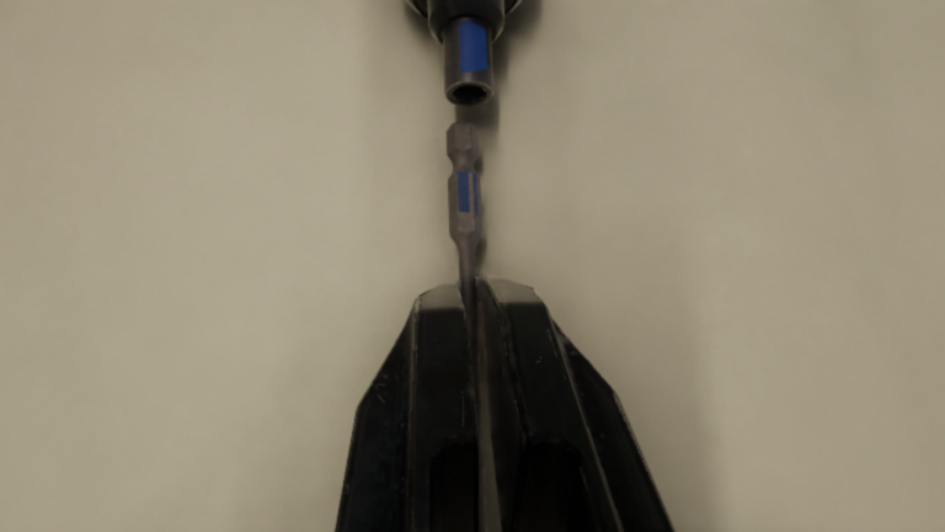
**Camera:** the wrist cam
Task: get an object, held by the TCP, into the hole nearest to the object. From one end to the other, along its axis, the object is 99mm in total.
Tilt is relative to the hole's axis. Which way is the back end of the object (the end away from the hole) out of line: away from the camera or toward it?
Toward it
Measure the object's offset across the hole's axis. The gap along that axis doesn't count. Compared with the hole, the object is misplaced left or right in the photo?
Left
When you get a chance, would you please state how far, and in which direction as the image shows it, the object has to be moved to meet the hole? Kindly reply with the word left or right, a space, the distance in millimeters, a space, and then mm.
right 1.8 mm
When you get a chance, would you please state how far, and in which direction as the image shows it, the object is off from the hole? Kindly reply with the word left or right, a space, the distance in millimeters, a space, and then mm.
left 1.8 mm
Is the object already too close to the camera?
No
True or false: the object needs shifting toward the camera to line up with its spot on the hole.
True
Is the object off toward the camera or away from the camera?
away from the camera
